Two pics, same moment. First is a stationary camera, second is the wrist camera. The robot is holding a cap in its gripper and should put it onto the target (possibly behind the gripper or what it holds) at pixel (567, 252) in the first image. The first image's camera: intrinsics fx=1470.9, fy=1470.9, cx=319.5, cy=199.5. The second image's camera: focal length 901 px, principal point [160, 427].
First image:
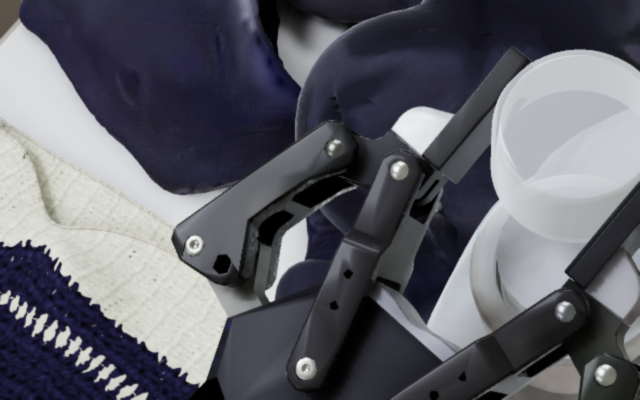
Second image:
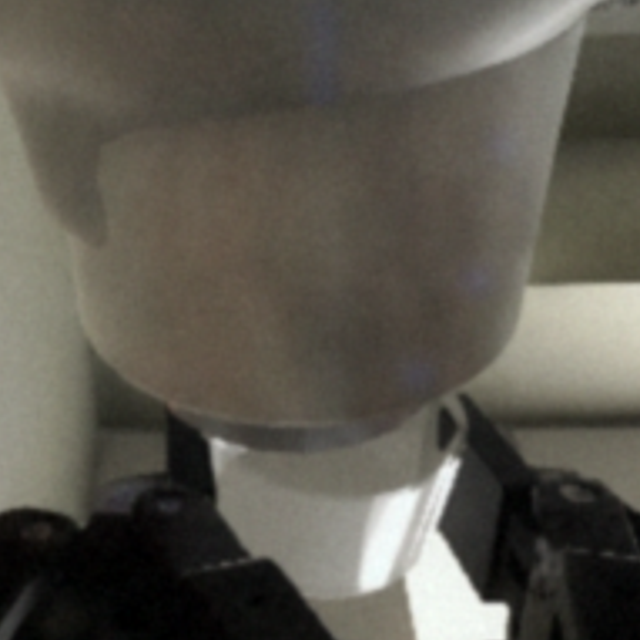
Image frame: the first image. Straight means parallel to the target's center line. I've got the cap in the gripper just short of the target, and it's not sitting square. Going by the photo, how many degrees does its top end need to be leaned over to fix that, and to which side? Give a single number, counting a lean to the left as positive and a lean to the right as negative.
4°
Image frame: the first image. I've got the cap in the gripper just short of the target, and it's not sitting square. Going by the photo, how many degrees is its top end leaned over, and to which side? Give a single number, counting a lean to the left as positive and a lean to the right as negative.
-4°
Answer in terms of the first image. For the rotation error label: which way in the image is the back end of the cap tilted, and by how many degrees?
Right, 4°
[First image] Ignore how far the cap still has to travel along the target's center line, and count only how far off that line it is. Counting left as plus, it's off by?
-5 mm
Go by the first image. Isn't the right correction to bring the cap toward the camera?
Yes
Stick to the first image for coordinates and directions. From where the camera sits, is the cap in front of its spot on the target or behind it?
behind
